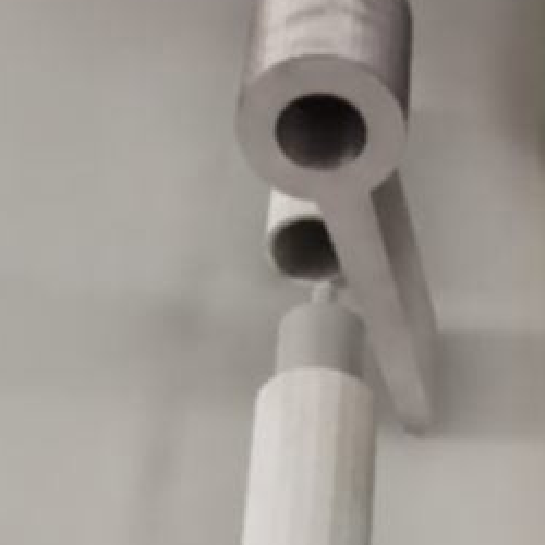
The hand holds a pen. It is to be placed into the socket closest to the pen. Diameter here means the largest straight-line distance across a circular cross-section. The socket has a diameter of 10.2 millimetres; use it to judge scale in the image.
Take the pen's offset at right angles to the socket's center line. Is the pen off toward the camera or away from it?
away

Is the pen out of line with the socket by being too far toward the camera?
No

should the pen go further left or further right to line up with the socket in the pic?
further left

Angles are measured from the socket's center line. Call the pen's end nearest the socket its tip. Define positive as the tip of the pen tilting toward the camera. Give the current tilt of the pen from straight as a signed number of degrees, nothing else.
9

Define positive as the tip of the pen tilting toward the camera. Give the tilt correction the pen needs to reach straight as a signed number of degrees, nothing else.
-9

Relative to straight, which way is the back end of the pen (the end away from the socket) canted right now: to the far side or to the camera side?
Far side
